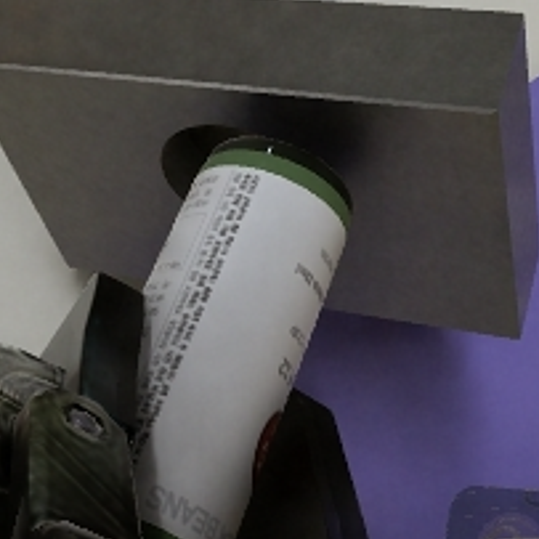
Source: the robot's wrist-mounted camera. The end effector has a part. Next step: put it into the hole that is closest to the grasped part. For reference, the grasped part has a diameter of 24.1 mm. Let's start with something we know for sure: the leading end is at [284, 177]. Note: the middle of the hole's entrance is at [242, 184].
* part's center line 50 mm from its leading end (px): [153, 488]
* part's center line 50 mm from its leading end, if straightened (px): [163, 479]
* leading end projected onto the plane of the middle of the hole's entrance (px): [293, 153]
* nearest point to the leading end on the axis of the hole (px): [232, 206]
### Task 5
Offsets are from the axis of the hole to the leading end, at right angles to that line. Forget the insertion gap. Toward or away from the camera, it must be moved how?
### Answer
Away from the camera
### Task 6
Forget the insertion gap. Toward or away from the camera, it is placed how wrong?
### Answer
Too much toward the camera
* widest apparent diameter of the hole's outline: 174 px
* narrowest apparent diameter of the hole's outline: 98 px
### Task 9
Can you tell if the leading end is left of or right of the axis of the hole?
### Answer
right
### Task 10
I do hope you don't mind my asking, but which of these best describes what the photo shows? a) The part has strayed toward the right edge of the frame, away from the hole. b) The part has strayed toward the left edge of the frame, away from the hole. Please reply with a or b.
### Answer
a
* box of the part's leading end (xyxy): [214, 130, 356, 220]
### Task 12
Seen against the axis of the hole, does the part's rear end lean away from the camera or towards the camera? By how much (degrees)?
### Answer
away, 5°
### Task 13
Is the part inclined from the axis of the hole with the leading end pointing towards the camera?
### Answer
yes
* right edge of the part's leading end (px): [353, 206]
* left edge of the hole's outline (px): [161, 151]
